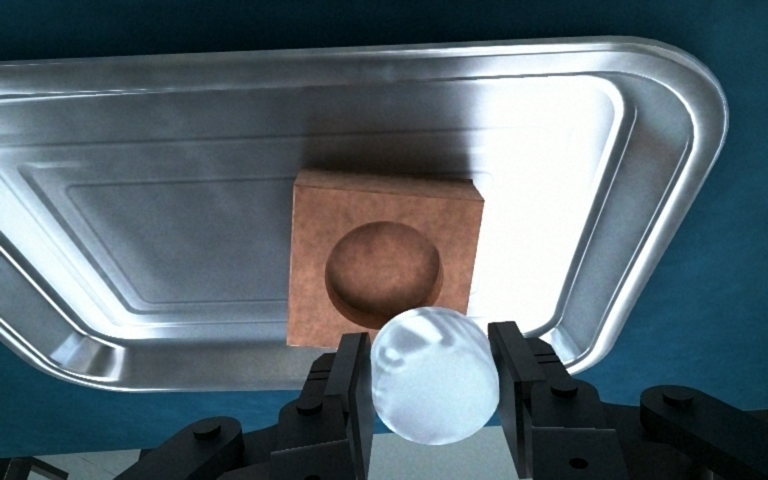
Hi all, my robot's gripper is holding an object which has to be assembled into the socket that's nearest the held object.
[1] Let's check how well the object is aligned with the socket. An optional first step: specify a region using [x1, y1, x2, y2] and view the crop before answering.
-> [250, 130, 580, 460]
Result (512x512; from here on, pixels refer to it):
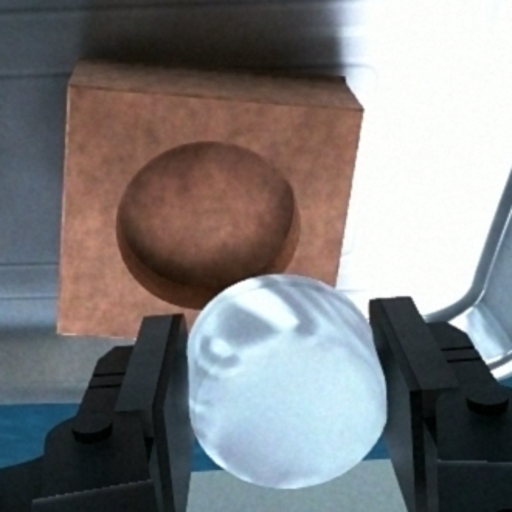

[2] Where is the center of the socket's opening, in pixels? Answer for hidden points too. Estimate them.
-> (208, 228)

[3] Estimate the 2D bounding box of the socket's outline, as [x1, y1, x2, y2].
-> [116, 141, 300, 309]

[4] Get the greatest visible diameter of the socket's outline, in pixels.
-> 185 px

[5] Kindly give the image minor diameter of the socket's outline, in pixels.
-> 168 px

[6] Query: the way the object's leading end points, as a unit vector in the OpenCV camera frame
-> [0.02, -0.38, 0.92]

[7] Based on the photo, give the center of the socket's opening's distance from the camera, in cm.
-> 18.0 cm

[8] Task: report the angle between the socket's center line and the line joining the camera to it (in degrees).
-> 24 degrees

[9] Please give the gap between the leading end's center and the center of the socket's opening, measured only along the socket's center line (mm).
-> 30 mm

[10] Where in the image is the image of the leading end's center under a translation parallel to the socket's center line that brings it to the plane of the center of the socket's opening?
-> (263, 275)

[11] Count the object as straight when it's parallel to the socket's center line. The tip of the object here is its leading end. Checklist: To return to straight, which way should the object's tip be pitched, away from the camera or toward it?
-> The tip should be pitched 2° away from the camera.

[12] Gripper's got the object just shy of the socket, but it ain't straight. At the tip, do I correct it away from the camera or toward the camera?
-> Away

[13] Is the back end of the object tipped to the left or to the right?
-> left

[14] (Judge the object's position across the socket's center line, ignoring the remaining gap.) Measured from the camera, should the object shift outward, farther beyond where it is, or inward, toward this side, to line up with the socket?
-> Inward

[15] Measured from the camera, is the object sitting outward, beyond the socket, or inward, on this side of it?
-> Outward

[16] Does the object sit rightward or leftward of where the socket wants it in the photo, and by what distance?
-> Rightward, 9 mm

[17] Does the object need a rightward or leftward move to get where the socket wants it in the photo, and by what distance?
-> Leftward, 9 mm
